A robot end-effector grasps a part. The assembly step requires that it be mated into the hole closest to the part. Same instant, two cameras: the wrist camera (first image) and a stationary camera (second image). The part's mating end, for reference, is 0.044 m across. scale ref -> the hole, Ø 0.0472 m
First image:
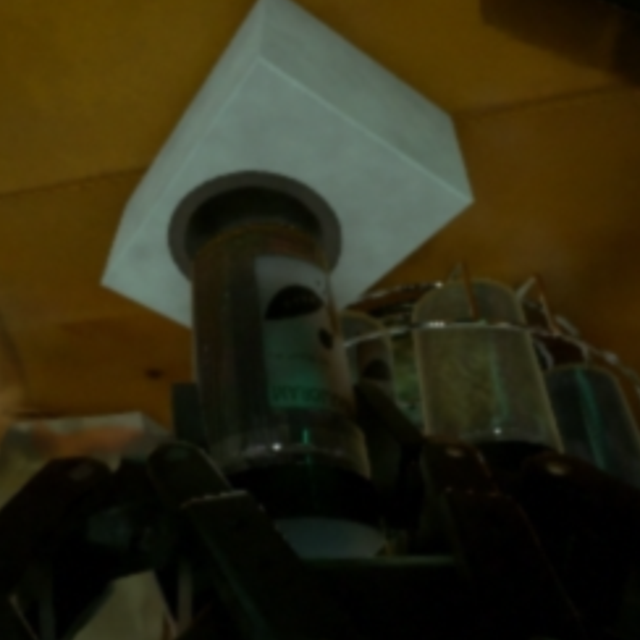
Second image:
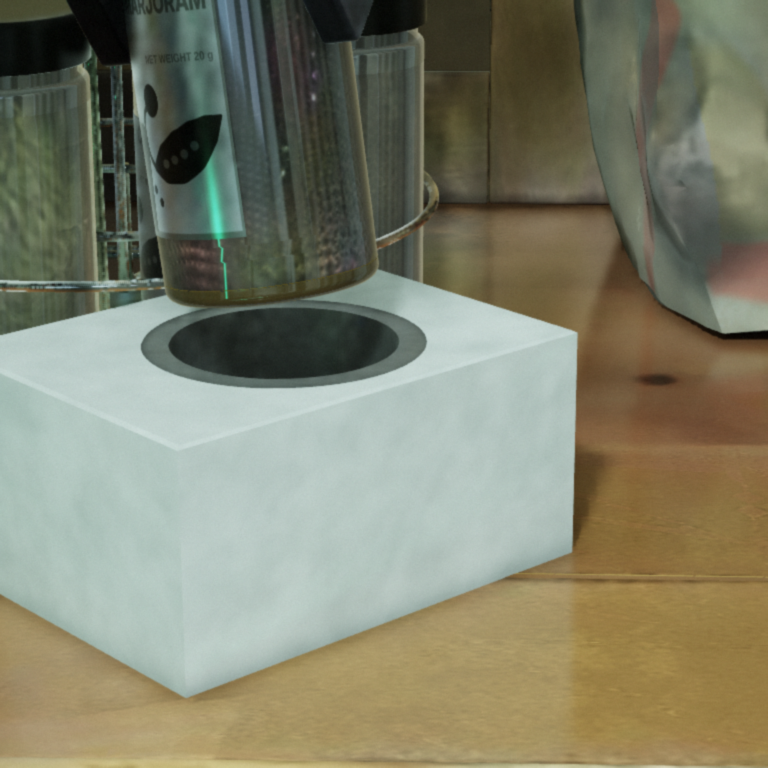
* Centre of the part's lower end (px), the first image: (257, 269)
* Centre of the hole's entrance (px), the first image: (253, 245)
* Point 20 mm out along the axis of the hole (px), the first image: (249, 287)
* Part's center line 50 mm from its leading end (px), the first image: (272, 402)
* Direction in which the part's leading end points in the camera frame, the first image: [-0.03, -0.80, 0.60]
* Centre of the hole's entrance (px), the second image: (284, 341)
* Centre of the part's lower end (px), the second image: (273, 287)
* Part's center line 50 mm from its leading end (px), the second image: (240, 41)
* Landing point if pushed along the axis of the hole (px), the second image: (274, 340)
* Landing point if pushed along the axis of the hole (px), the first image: (259, 246)
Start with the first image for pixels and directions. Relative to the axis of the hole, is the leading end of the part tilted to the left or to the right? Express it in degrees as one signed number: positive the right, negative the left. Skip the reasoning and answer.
-9
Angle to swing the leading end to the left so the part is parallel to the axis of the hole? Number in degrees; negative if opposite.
-9
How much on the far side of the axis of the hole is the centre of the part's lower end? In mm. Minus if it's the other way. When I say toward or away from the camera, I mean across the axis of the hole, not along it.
+0.2
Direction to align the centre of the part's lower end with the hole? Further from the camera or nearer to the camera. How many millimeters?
Nearer, 0.2 mm
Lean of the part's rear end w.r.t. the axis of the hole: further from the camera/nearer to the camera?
Further
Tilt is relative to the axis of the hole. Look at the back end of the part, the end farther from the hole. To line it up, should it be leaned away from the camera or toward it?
Toward it
